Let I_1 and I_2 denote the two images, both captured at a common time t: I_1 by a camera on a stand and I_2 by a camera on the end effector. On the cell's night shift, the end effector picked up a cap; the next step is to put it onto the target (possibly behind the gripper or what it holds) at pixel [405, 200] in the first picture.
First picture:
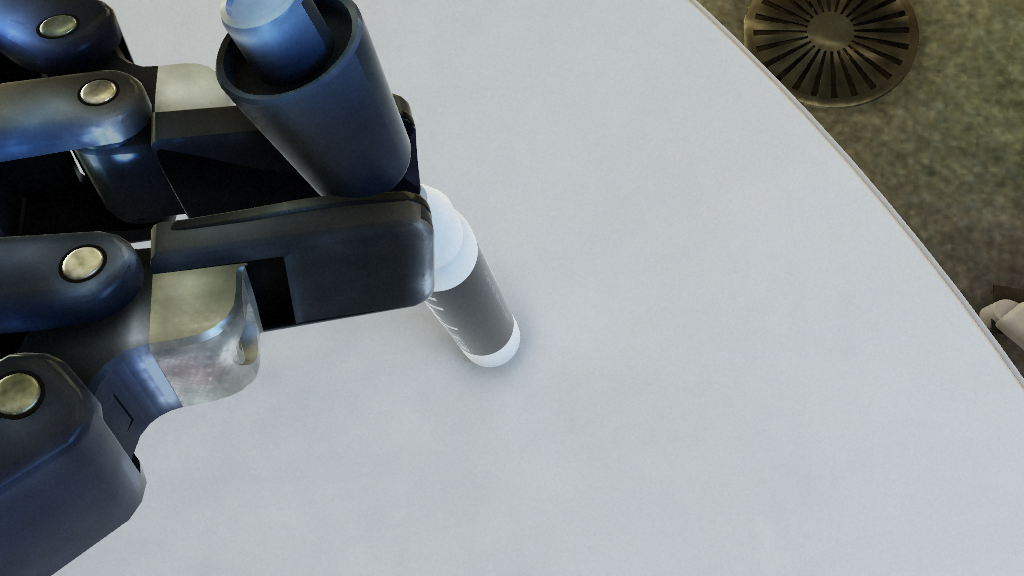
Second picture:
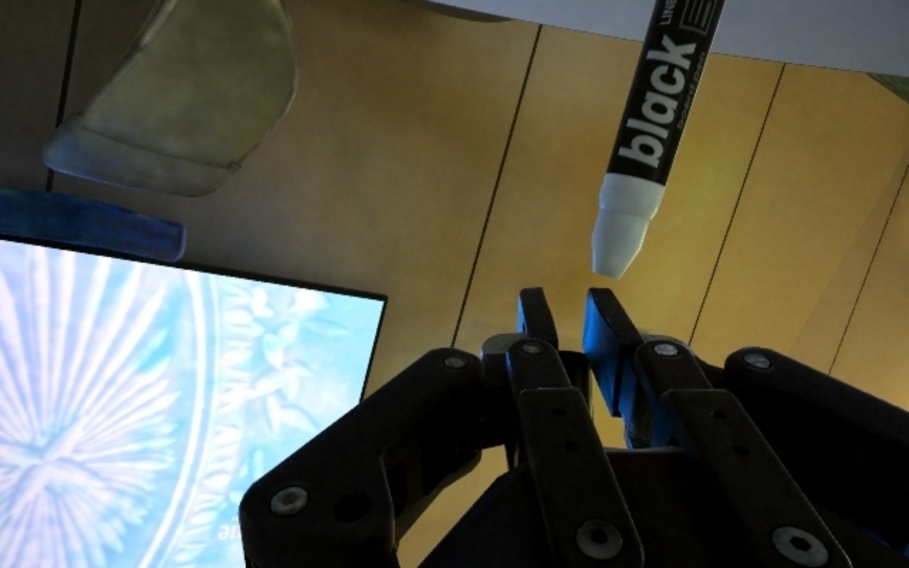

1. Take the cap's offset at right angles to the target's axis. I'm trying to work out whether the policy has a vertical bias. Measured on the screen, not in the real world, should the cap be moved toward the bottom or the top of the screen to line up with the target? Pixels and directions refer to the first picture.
Top
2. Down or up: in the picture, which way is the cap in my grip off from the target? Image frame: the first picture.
down
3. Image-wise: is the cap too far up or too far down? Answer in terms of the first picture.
Too far down
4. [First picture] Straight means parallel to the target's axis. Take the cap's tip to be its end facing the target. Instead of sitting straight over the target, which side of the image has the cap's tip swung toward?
Right
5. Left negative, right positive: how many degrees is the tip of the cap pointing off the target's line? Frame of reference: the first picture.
6°
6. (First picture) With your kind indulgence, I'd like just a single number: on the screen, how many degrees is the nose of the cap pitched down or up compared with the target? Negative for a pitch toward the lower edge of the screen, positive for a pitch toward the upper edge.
-13°
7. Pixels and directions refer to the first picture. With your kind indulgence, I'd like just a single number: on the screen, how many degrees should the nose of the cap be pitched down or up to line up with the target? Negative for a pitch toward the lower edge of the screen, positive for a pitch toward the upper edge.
+13°
